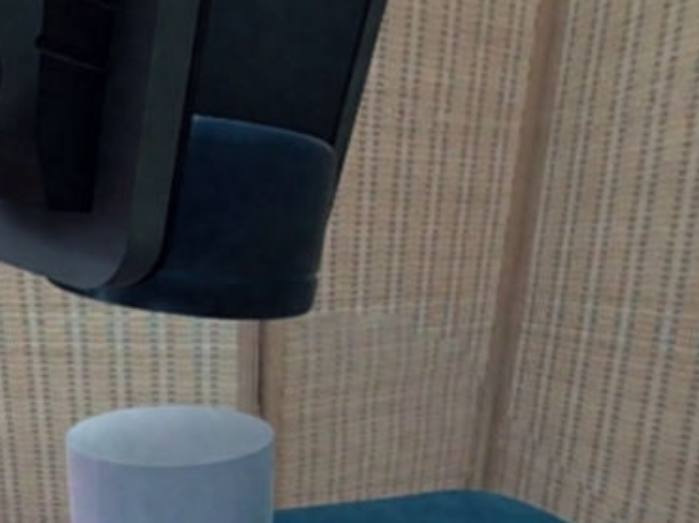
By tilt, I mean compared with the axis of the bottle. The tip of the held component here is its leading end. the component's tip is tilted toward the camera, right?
no
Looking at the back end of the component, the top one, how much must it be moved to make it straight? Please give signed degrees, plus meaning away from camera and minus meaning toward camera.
+5°
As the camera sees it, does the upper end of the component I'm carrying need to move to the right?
No
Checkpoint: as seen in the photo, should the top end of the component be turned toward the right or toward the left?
left
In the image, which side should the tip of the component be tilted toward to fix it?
Right
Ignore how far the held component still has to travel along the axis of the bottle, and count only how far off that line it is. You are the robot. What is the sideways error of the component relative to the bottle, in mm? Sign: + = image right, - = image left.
+1.3 mm
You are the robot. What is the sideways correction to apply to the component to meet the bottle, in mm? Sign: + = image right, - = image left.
-1.3 mm
